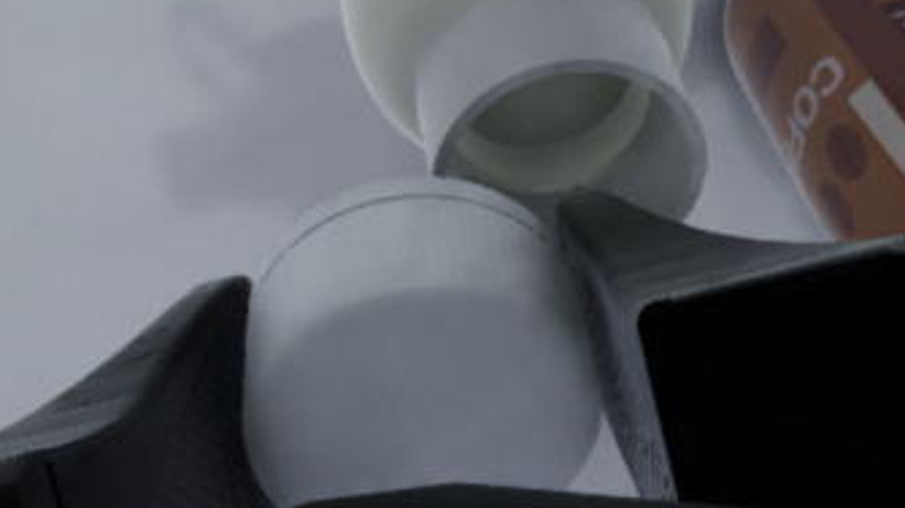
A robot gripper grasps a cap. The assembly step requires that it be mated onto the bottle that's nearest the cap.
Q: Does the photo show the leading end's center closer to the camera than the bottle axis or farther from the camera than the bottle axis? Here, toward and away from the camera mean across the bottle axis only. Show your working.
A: Leading end at [413, 317], bottle at [570, 176]
Gap along the axis ≈ 7.0 mm
Pushed straight on, it lands at [409, 274]
Its miss has a component of 65.8 px farther from the camera
Scale that way ≈ 6.34 px/mm
Offset = 65.8 / 6.34 = 10.4 mm
So: Farther
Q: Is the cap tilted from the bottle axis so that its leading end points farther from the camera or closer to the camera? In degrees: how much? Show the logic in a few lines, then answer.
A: If it were straight, the cap would be seen about 45° from end-on
It's seen about 40° from end-on
Its tail end leans 45 - 40 = 5° closer to the camera, so its leading end points farther from the camera
So: Farther, 5°
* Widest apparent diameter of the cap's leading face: 329 px
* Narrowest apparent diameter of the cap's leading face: 265 px
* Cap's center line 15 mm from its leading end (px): [423, 411]
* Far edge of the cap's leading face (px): [442, 441]
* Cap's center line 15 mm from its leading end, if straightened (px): [424, 422]
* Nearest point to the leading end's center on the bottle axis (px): [582, 215]
